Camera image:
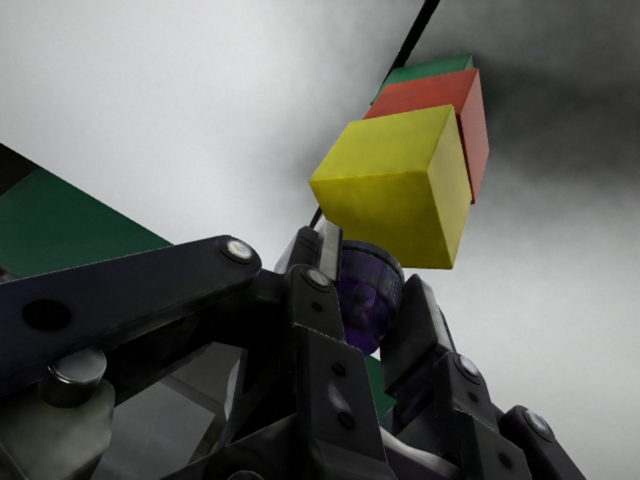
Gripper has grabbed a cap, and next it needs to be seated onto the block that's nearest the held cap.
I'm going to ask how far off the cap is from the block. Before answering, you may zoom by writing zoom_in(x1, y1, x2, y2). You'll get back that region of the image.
zoom_in(190, 40, 520, 370)
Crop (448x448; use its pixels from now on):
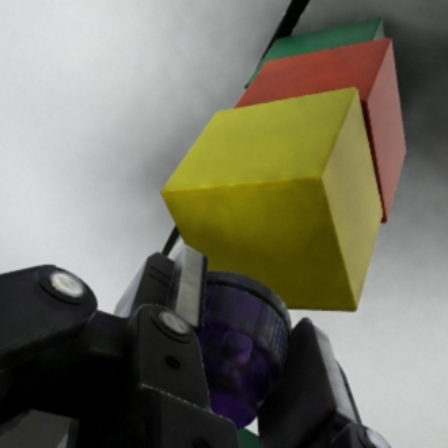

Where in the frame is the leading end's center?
(228, 317)

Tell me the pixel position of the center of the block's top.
(258, 253)

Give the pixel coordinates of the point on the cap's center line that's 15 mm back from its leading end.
(216, 361)

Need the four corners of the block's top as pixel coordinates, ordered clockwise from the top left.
(157, 192), (320, 176), (357, 313), (213, 308)

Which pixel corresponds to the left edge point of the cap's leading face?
(170, 295)

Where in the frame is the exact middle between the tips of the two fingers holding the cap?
(232, 316)

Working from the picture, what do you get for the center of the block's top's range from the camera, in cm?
16.8 cm

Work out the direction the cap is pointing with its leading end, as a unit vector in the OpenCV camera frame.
[0.27, -0.65, 0.71]

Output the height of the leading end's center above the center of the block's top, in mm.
31 mm

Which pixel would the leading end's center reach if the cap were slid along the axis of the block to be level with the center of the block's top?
(264, 240)

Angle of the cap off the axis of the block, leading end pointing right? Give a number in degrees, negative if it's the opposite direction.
-6

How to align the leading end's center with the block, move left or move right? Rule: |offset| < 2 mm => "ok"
ok

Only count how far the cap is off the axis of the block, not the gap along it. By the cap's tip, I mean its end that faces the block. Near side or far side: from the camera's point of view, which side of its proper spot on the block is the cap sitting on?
Near side

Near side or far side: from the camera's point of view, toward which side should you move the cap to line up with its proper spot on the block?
Far side

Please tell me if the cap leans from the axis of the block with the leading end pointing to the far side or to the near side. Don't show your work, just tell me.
Far side

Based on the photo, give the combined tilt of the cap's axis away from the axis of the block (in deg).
9°
